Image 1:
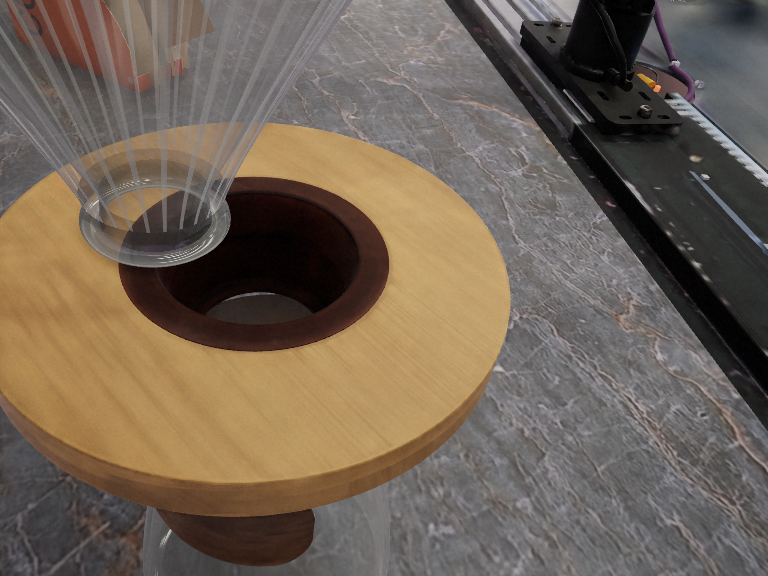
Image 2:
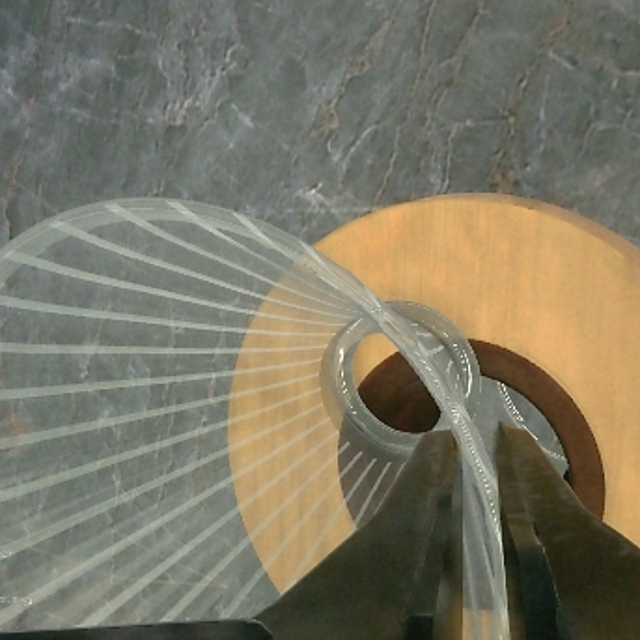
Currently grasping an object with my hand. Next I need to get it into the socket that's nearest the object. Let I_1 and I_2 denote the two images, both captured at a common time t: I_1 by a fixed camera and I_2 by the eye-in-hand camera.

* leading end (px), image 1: (157, 221)
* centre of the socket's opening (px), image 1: (258, 250)
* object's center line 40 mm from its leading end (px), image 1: (142, 60)
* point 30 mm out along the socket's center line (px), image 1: (257, 138)
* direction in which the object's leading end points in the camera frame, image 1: [-0.16, 0.71, 0.68]
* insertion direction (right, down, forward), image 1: [-0.12, 0.72, 0.68]
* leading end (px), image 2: (408, 376)
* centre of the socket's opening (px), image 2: (464, 478)
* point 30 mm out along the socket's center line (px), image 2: (407, 533)
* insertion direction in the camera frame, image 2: [0.34, -0.22, 0.92]
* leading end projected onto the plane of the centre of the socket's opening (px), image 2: (410, 374)
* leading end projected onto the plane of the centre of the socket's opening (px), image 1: (158, 225)
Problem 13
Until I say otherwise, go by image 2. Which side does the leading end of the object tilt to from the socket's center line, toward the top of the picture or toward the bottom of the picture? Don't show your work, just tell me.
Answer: up
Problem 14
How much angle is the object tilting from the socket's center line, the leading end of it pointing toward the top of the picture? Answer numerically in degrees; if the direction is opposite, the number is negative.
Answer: 2
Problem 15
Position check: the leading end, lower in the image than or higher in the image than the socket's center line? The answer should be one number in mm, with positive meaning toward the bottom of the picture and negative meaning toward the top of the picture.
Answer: -22.0
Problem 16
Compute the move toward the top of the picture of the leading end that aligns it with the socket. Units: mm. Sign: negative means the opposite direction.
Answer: -22.0
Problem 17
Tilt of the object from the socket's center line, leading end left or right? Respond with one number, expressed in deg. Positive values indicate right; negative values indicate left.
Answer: -1
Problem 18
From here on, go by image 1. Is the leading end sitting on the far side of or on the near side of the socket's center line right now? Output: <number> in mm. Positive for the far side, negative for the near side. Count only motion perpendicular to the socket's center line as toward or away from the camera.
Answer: 11.4
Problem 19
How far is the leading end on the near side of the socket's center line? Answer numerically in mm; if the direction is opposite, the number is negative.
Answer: -11.4
